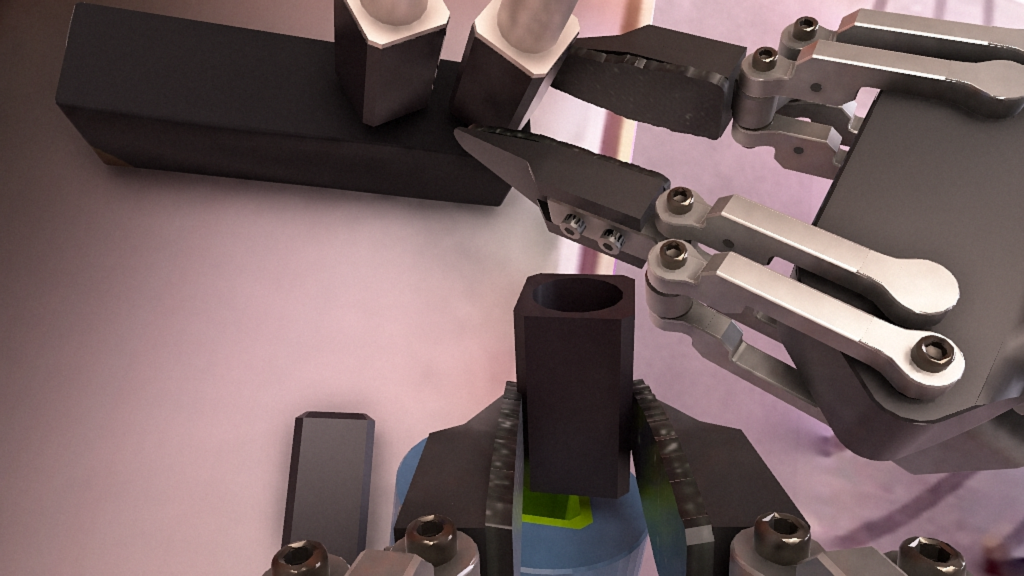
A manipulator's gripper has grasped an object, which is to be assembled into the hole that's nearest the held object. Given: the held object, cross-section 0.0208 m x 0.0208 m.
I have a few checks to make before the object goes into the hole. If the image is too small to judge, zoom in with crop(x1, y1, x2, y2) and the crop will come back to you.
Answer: crop(470, 216, 830, 576)
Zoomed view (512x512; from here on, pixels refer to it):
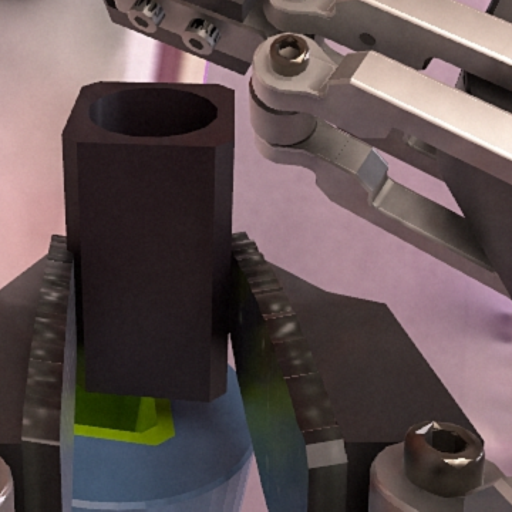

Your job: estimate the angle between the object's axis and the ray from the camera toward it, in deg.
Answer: 52

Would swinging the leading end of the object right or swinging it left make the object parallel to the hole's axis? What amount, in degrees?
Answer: 9° left

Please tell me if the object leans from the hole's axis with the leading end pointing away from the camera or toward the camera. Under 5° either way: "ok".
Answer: Away

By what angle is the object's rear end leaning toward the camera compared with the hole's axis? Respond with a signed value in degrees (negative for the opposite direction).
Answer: 8

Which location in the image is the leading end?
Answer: (153, 359)

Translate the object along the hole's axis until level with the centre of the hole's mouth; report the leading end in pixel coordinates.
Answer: (147, 392)

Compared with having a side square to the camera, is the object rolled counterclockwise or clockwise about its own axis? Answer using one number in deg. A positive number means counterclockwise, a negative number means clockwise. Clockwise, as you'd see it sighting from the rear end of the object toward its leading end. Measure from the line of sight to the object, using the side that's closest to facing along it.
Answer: -5

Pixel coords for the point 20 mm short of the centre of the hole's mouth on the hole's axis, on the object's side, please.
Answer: (98, 254)

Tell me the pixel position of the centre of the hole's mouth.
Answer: (77, 378)

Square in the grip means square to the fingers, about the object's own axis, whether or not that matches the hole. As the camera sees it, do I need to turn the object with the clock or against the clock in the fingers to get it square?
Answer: against

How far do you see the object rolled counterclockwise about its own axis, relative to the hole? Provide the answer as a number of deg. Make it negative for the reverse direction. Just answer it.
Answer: -8

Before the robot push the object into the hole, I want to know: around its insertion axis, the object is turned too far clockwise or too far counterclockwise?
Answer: Too far clockwise

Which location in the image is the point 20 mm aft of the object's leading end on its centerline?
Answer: (152, 238)

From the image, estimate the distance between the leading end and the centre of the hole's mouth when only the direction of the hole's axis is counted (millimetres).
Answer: 5.4
